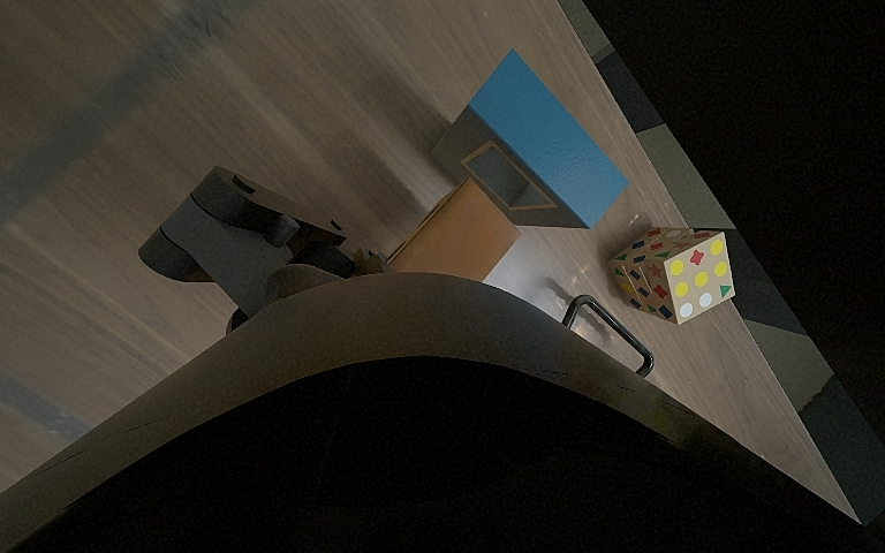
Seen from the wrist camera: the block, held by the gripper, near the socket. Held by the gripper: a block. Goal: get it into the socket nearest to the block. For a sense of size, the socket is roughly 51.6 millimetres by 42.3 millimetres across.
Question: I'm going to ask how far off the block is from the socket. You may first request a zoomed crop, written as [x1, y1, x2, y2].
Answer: [440, 100, 620, 280]
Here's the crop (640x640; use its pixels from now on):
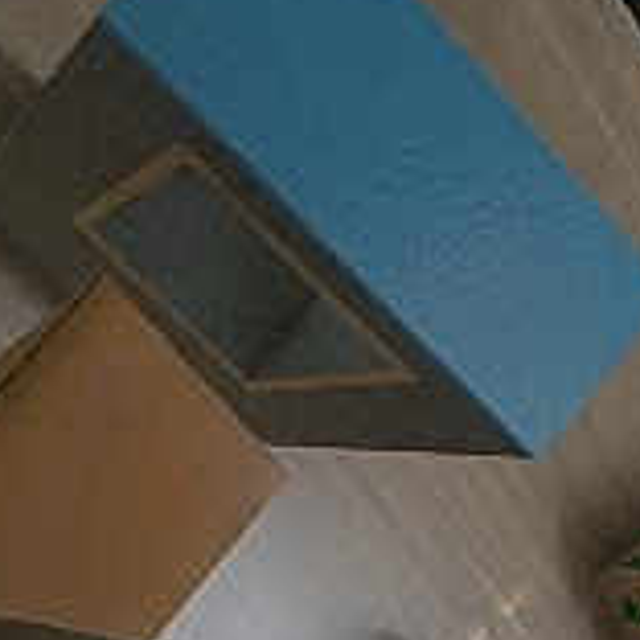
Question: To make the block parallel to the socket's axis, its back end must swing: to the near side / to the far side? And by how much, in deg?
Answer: Far side, 13°
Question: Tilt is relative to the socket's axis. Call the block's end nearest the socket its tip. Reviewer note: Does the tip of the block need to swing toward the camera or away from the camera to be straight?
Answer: The tip needs to swing 13° toward the camera.
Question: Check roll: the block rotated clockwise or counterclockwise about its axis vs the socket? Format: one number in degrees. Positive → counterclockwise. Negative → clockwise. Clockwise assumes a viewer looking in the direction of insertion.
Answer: 2
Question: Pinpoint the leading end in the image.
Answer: (131, 407)
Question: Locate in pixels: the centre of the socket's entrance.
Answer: (223, 290)
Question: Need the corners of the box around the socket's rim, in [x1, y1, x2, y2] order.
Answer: [86, 161, 394, 381]
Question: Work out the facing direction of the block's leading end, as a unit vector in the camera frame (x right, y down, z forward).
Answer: [0.64, -0.74, 0.20]
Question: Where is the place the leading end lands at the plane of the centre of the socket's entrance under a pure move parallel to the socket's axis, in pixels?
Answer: (225, 290)
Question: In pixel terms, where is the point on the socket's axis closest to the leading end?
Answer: (130, 406)
